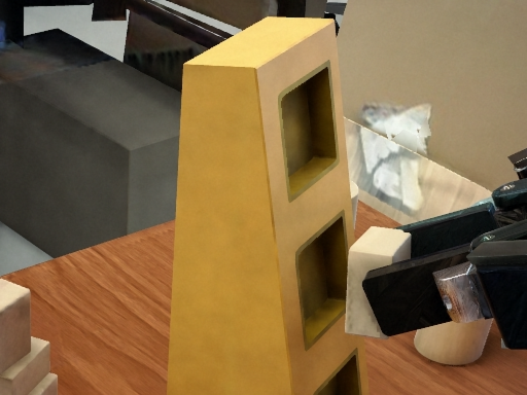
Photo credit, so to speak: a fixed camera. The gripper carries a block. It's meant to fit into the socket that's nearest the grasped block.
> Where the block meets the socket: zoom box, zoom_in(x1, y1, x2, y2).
zoom_in(210, 170, 430, 390)
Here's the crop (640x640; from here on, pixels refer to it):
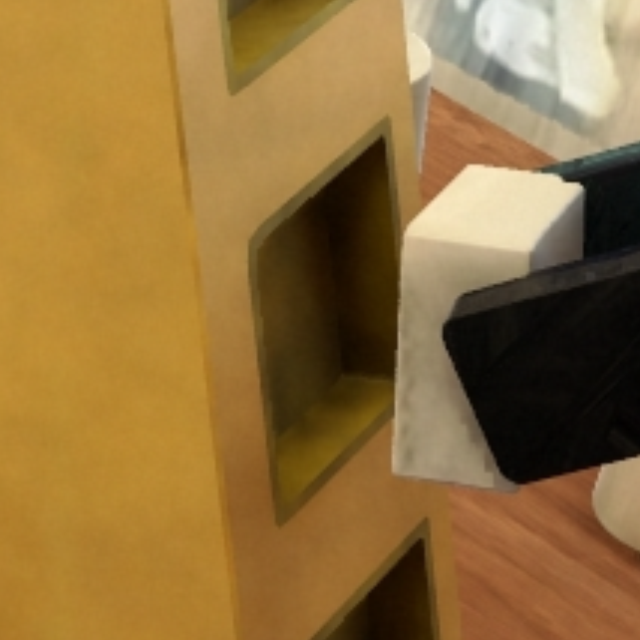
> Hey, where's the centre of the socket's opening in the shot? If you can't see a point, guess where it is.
[334, 319]
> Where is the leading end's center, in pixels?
[429, 317]
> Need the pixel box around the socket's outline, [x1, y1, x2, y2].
[253, 133, 408, 510]
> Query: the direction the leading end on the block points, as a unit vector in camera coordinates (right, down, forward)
[-0.95, -0.10, 0.30]
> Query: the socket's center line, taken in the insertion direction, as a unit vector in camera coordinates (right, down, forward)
[-0.87, -0.09, 0.48]
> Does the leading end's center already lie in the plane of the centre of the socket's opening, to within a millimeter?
No
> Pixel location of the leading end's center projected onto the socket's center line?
[436, 332]
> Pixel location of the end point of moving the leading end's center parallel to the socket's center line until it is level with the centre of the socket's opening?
[326, 304]
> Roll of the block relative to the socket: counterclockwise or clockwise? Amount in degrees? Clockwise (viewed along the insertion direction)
Clockwise, 10°
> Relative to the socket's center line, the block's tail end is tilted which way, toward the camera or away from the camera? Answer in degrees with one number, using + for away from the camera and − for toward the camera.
12
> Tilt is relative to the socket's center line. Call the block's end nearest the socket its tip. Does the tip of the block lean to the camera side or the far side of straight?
It leans to the camera side, by 12°.
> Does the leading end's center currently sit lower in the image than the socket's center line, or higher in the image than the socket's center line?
Higher
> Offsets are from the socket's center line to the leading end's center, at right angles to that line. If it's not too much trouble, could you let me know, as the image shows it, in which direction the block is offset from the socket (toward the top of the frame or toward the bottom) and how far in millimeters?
Toward the top of the frame, 1.5 mm
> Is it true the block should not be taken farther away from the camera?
No
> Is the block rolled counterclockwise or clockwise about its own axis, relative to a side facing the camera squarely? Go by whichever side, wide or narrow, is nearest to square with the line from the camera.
Counterclockwise
